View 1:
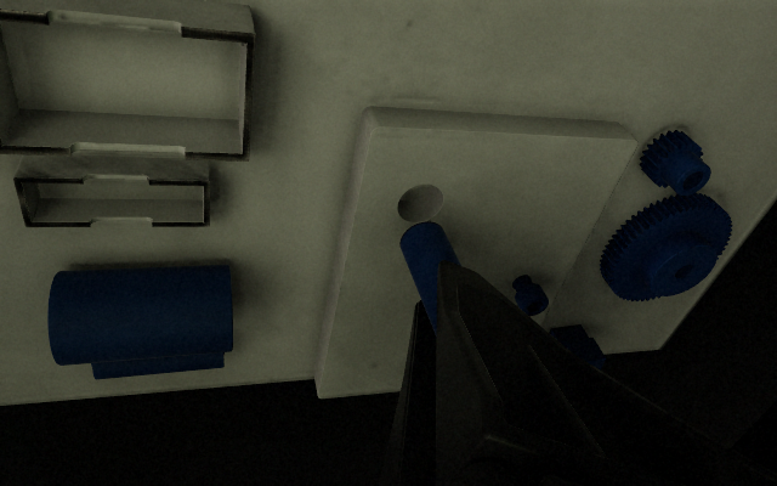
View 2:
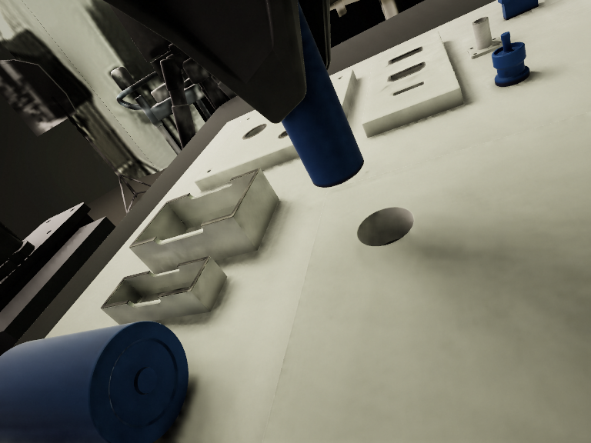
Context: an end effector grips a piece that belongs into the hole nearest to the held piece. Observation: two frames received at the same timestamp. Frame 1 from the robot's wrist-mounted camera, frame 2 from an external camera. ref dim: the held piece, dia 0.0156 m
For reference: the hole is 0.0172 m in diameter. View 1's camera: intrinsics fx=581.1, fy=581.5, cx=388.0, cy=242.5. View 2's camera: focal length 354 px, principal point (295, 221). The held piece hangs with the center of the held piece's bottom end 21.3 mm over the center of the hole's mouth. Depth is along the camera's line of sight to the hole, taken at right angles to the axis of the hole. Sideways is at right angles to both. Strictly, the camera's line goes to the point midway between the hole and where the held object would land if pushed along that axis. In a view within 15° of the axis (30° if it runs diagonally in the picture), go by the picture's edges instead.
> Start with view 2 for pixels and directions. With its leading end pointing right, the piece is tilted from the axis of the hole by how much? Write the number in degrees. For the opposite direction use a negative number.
-1

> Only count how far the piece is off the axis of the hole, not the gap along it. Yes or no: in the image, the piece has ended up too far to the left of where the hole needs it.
Yes

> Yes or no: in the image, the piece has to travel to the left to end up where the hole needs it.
No

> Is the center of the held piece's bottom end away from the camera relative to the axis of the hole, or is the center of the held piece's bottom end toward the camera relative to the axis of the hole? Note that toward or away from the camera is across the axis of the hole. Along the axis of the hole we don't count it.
away
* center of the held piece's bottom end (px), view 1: (421, 238)
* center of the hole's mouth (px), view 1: (420, 204)
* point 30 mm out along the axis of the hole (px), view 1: (446, 259)
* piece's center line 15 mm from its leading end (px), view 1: (435, 269)
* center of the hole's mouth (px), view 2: (384, 225)
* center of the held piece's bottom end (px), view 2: (338, 171)
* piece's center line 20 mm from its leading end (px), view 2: (308, 108)
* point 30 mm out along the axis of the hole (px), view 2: (347, 141)
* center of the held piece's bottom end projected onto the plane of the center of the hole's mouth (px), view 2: (364, 226)
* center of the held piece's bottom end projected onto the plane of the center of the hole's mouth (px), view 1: (405, 200)
